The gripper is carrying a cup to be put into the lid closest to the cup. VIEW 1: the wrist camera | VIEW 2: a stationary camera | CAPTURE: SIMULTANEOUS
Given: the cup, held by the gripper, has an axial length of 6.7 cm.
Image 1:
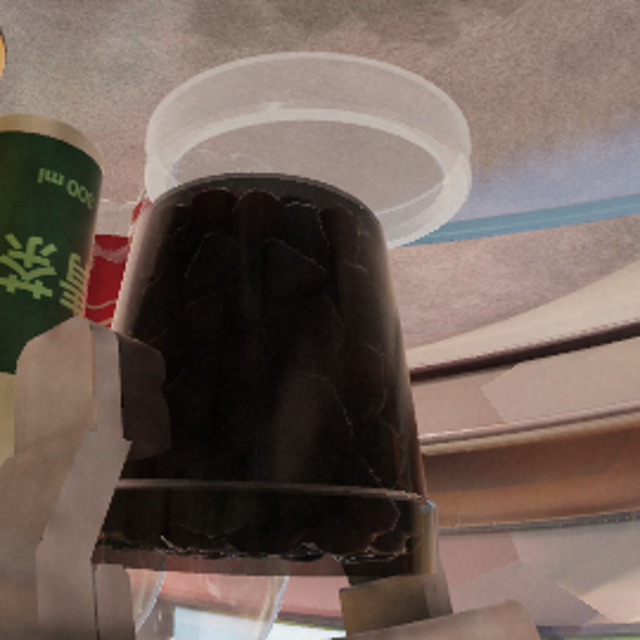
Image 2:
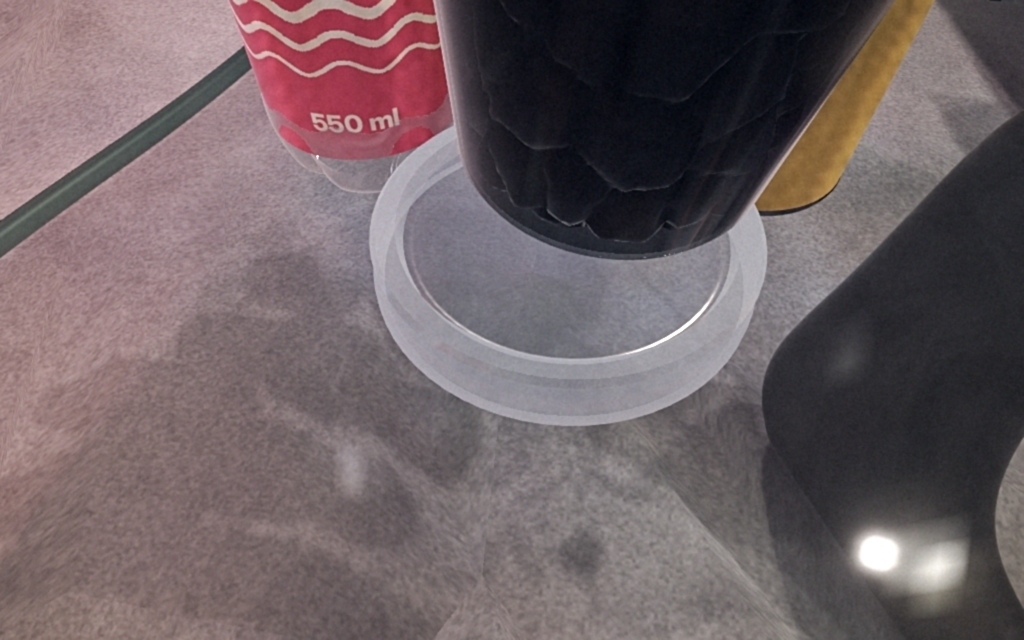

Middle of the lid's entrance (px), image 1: [307, 198]
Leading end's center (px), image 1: [260, 237]
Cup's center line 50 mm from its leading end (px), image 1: [252, 483]
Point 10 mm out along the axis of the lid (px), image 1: [307, 242]
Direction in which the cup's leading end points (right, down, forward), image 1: [0.02, -0.87, 0.50]
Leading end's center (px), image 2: [608, 148]
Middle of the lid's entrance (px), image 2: [566, 216]
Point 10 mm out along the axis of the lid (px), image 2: [571, 171]
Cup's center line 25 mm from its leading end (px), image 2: [639, 5]
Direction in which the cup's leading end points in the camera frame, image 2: [-0.04, 0.56, 0.83]
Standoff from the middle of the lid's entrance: 9 mm
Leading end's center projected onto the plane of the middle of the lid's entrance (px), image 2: [602, 189]
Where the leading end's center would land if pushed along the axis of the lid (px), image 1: [262, 197]

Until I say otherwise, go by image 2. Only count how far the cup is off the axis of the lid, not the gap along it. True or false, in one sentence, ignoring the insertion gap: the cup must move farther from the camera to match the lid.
False, it must not move farther from the camera.

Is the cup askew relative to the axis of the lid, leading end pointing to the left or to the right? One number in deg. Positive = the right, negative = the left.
-3

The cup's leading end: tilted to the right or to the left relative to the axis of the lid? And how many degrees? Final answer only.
Left, 3°

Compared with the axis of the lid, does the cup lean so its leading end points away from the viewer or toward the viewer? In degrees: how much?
Away, 2°

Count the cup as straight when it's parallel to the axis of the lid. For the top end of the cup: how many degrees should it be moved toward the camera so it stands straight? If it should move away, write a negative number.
-2°

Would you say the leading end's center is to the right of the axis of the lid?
Yes

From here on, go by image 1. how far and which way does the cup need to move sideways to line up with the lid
10 mm right

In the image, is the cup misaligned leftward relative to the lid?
Yes
